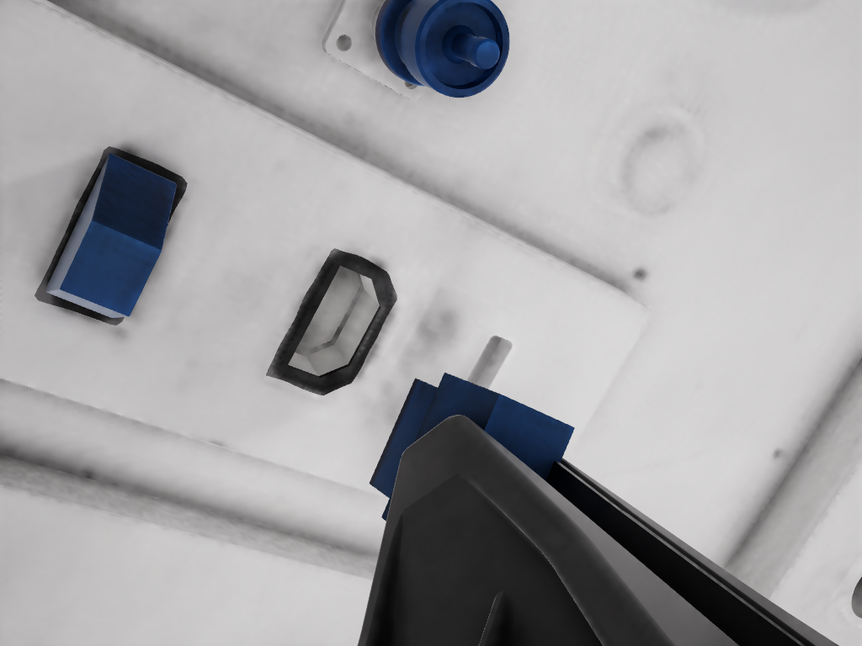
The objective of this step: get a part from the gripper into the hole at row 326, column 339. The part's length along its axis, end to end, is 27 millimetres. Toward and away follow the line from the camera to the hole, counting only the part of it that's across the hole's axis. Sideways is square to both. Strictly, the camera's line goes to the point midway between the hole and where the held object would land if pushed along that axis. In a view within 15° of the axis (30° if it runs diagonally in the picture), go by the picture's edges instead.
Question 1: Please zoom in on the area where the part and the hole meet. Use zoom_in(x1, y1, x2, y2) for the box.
zoom_in(160, 170, 570, 580)
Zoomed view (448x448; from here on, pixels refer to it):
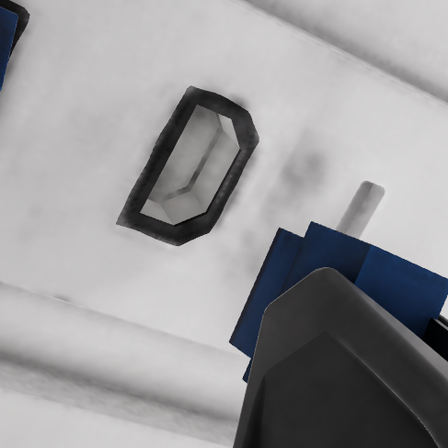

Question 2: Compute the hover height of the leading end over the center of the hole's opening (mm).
21 mm

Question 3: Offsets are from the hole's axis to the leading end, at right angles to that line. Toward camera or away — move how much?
11 mm toward the camera.

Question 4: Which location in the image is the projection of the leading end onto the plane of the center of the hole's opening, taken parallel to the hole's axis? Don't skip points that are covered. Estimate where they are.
(228,227)

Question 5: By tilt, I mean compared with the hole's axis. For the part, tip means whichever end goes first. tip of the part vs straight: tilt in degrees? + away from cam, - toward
+10°

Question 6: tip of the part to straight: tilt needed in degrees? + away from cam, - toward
-10°

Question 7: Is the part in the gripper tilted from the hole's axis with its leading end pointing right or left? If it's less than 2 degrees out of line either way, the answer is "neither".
left

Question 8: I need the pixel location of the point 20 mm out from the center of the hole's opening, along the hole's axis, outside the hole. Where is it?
(241,229)

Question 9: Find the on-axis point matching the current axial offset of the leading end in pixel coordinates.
(244,232)

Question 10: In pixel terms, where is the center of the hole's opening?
(196,170)

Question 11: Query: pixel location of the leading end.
(278,294)
